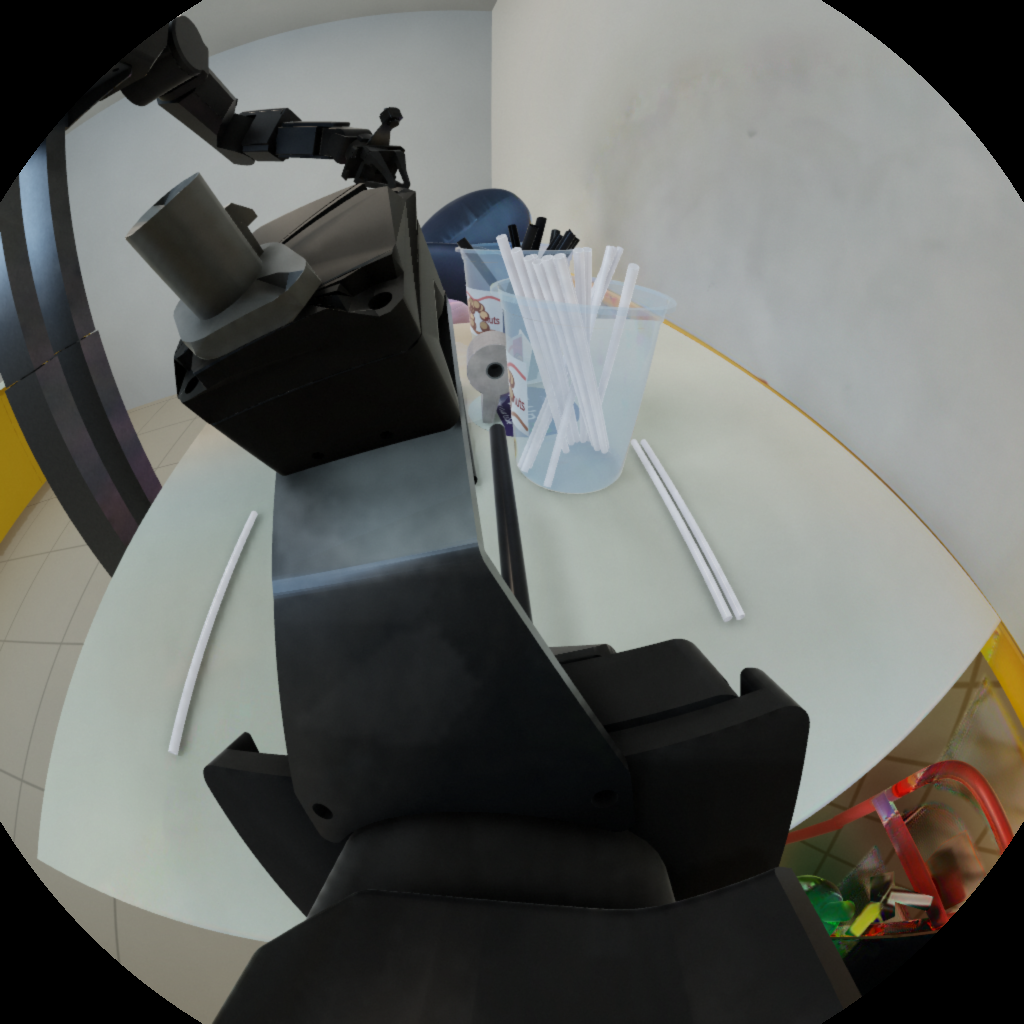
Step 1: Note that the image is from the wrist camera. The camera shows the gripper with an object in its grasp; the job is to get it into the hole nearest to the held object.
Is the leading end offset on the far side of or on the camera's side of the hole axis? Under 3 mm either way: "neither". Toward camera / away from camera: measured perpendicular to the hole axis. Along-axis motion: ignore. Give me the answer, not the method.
neither

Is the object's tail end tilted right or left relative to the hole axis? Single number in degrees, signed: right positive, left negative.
-1

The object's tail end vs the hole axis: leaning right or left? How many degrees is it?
left, 1°
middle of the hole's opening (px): (495, 370)
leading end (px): (497, 430)
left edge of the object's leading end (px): (489, 432)
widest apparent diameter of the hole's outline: 15 px
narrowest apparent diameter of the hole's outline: 14 px
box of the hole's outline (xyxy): [487, 363, 502, 377]
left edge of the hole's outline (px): (487, 371)
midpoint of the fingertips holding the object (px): (523, 663)
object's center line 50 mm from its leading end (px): (501, 472)

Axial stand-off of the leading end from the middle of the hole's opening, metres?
Unclear from this far: probably 0.089 to 0.129 m. A closer look would settle it.
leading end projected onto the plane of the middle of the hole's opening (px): (488, 371)
